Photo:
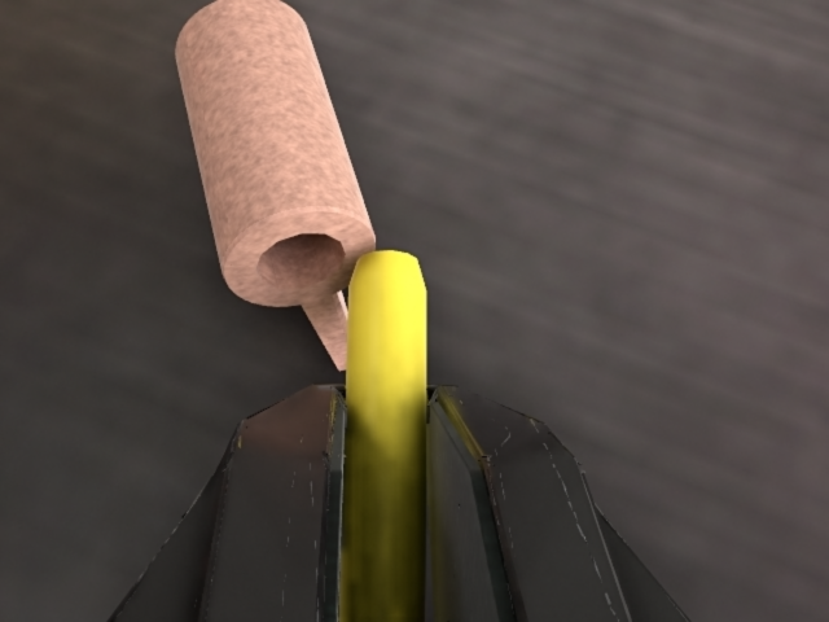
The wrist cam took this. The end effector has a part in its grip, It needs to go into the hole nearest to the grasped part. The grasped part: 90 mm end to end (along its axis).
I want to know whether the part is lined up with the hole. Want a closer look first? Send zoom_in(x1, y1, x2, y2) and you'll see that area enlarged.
zoom_in(230, 180, 590, 540)
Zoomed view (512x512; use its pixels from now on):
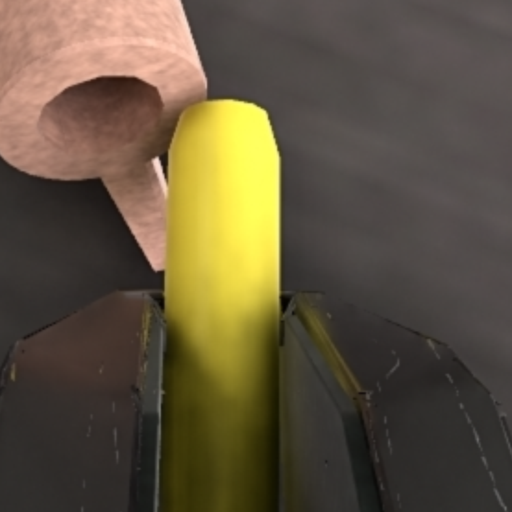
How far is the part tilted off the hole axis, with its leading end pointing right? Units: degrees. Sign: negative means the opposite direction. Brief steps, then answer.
Leading end at [224, 117]
20 mm back along its center line: [221, 376]
If it were straight, that would be at [300, 346]
The difference has a component of 83.9 px left
At about 14.35 px/mm, that's 83.9 / 14.35 = 5.8 mm
Its tail end leans asin(5.8 / 20) = 17° that way, so its leading end points right
=> +17
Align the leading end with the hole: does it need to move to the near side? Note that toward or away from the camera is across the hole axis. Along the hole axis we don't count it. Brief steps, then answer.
Leading end at [224, 117], hole at [100, 116]
Gap along the axis ≈ 1.3 mm
Pushed straight in, it lands at [220, 103]
Its miss has a component of 21.6 px to the far side
Scale that way ≈ 7.62 px/mm
Offset = 21.6 / 7.62 = 2.8 mm
=> yes
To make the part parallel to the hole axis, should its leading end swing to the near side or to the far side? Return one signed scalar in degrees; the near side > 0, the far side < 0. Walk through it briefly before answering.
If it were straight, the part would be seen about 56° from end-on
It's seen about 67° from end-on
Its tail end leans 67 - 56 = 11° to the far side, so its leading end points to the near side
=> -11
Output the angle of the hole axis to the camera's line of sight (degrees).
55°
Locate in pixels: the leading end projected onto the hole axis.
[104, 130]
